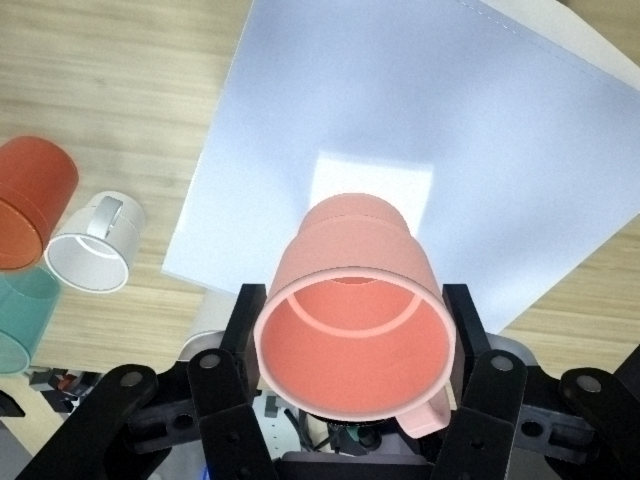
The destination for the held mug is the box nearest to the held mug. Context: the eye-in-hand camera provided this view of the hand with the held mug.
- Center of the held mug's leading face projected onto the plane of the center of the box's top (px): (353, 232)
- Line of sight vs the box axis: 39 degrees
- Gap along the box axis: 5.2 mm
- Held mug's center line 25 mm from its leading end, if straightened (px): (353, 283)
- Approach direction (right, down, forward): [0.05, -0.66, 0.75]

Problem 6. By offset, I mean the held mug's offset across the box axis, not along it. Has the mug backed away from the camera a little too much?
Yes

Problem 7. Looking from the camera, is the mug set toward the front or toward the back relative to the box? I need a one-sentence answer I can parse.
It is set toward the back.

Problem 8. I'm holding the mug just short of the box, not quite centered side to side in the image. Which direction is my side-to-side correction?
Rightward.
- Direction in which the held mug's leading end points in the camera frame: [0.06, -0.52, 0.85]
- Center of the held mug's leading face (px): (353, 240)
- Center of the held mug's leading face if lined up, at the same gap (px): (402, 224)

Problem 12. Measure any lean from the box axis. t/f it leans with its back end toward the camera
true
